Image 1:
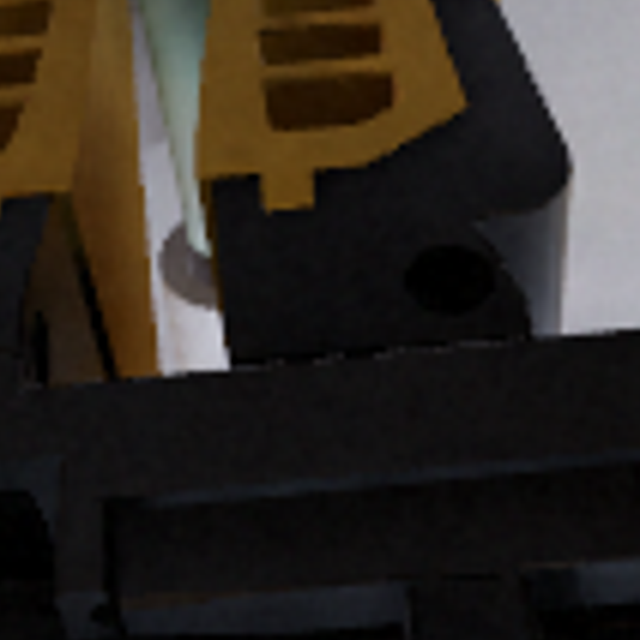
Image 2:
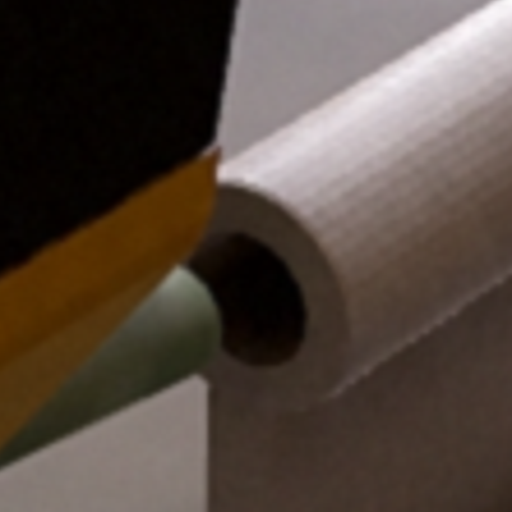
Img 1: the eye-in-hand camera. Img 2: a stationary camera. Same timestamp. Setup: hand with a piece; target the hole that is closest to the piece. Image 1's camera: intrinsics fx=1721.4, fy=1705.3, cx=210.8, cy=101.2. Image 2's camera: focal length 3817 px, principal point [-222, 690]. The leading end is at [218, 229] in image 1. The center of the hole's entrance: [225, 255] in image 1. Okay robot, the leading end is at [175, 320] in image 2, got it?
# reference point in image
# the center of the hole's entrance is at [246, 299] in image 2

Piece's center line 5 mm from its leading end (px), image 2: [129, 342]
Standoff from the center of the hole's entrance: 7.9 mm
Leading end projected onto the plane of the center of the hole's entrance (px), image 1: [223, 267]
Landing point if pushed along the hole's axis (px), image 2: [246, 275]
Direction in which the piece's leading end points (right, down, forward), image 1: [0.10, 0.60, 0.79]
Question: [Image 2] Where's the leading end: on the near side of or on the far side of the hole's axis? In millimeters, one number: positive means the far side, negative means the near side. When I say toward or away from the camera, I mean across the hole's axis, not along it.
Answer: -1.3
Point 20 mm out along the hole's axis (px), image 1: [210, 155]
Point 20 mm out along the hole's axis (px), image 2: [63, 417]
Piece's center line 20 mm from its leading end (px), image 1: [201, 138]
